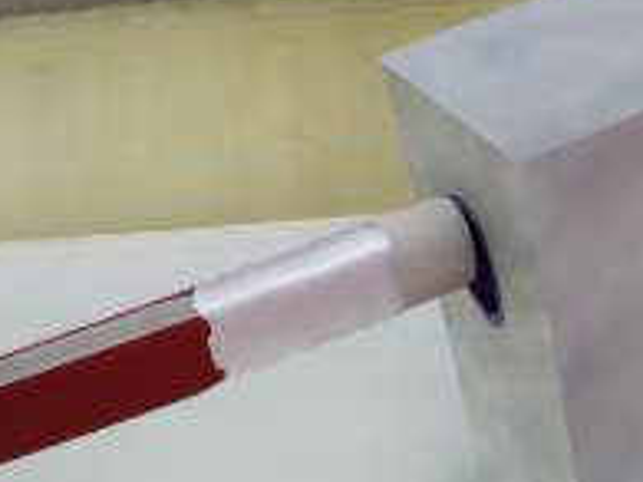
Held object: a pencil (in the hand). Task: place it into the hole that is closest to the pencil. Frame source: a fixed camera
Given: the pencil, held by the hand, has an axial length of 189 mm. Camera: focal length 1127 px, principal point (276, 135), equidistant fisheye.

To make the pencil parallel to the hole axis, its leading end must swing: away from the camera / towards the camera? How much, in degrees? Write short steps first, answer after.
If it were straight, the pencil would be seen about 74° from end-on
It's seen about 73° from end-on
Its back end leans 74 - 73 = 1° towards the camera, so its leading end points away from the camera
=> towards, 1 degree
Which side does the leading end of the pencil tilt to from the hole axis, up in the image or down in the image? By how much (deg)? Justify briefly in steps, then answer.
Leading end at (460, 234)
30 mm back along its center line: (50, 387)
If it were straight, that would be at (55, 395)
The difference has a component of 9.6 px up in the image
At about 14.93 px/mm, that's 9.6 / 14.93 = 0.6 mm
Its back end leans asin(0.6 / 30) = 1° that way, so its leading end points down in the image
=> down, 1 degree
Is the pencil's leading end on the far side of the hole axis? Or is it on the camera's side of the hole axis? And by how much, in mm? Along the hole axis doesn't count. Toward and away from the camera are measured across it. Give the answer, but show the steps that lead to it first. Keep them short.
Leading end at (460, 234), hole at (470, 257)
Gap along the axis ≈ 0.6 mm
Pushed straight in, it lands at (467, 231)
Its miss has a component of 7.5 px towards the camera
Scale that way ≈ 3.88 px/mm
Offset = 7.5 / 3.88 = 1.9 mm
=> camera's side, 1.9 mm
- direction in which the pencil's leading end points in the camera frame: [0.93, -0.33, 0.17]
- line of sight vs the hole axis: 74 degrees
